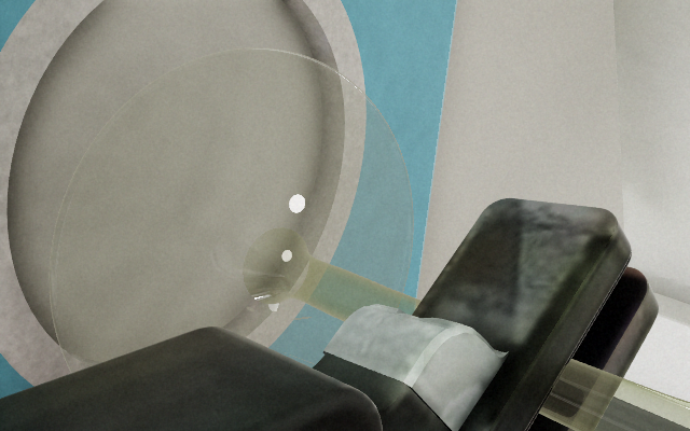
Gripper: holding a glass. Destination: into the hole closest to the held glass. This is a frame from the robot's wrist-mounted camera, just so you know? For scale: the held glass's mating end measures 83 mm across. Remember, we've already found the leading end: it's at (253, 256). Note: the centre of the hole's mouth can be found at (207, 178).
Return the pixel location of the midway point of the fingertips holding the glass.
(578, 248)
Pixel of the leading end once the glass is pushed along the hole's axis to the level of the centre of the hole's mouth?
(214, 238)
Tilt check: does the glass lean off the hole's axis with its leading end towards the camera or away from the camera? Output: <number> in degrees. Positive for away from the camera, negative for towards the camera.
15
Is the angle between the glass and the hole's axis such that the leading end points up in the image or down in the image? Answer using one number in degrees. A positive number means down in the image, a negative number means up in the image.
1
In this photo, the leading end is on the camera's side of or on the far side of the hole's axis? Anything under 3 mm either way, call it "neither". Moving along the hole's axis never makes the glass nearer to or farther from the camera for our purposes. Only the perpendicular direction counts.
Far side
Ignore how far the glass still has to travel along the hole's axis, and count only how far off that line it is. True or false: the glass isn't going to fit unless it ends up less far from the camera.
True
